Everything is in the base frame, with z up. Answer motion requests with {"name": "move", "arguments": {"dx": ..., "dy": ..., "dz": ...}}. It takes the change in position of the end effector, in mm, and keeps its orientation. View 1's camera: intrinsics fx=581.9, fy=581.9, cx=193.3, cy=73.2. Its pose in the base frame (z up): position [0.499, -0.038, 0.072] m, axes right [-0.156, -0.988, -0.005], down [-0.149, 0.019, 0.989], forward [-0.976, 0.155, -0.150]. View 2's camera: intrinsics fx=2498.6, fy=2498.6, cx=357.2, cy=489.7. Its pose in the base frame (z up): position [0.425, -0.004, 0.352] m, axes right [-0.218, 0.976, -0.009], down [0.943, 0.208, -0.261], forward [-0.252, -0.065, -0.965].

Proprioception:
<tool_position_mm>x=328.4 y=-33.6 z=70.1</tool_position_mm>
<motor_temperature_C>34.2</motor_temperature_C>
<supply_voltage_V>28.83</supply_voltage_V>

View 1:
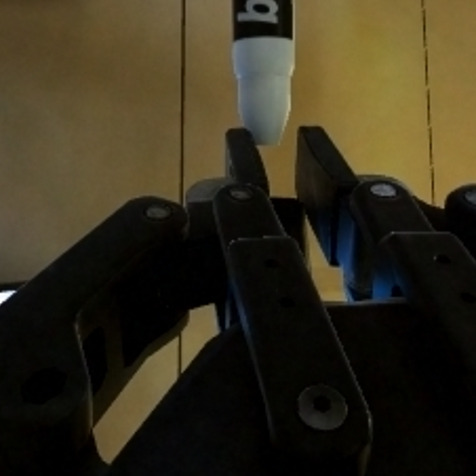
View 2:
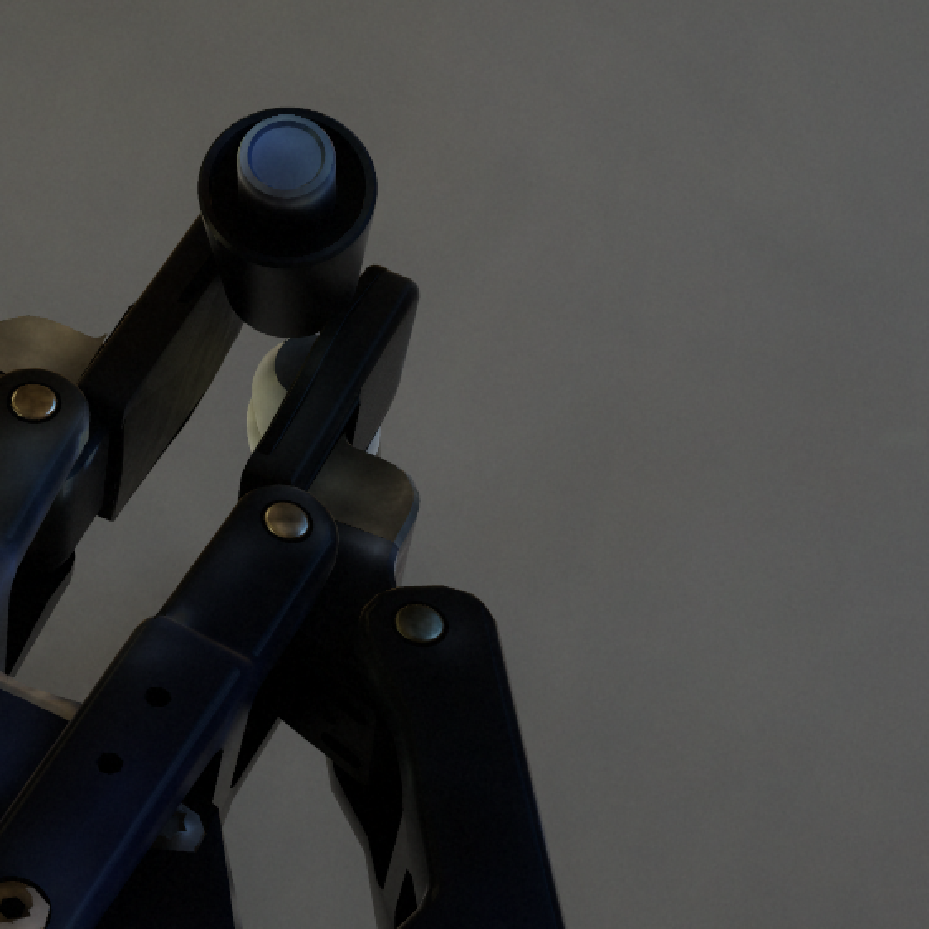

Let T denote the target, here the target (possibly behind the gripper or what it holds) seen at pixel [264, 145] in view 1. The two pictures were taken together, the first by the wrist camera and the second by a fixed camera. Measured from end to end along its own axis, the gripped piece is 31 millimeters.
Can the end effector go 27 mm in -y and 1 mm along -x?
{"name": "move", "arguments": {"dx": -1.0, "dy": -27.0, "dz": 0.0}}
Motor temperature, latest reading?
34.2 C
